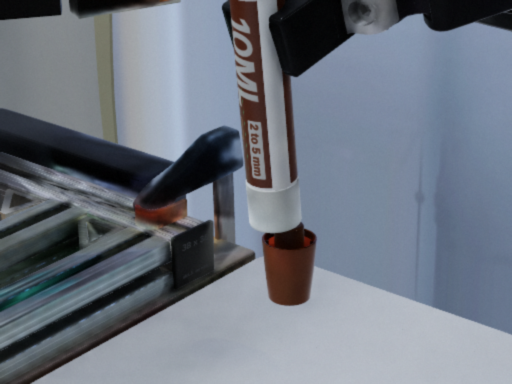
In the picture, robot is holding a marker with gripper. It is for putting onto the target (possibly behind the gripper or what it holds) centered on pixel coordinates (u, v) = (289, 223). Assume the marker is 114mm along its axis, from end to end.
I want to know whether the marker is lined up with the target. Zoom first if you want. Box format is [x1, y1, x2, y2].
[190, 100, 370, 280]
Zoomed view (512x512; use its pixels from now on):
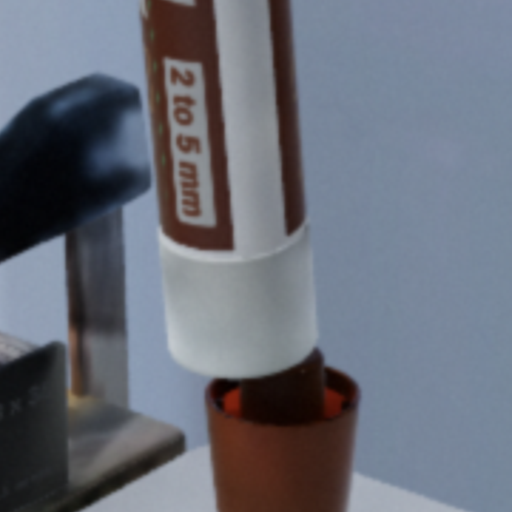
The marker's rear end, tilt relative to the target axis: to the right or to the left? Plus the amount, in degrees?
4 degrees left
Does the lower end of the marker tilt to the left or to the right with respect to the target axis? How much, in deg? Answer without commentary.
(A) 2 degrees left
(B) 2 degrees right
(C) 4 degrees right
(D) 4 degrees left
C
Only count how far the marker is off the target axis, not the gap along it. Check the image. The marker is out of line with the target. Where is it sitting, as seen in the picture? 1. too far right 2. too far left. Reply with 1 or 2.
2
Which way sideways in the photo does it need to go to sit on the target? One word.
right
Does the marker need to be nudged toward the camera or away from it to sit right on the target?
Away from it
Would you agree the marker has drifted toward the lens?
Yes
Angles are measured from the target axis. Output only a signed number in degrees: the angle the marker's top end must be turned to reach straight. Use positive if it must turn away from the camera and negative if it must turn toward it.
4
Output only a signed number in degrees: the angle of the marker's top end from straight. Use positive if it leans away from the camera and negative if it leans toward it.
-4
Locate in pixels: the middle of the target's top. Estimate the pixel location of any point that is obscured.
[282, 352]
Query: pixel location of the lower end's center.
[243, 343]
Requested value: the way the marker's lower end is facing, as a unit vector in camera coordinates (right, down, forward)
[0.08, 0.88, 0.46]
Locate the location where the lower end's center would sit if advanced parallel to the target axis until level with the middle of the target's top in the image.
[243, 365]
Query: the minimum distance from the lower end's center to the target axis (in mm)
5.9
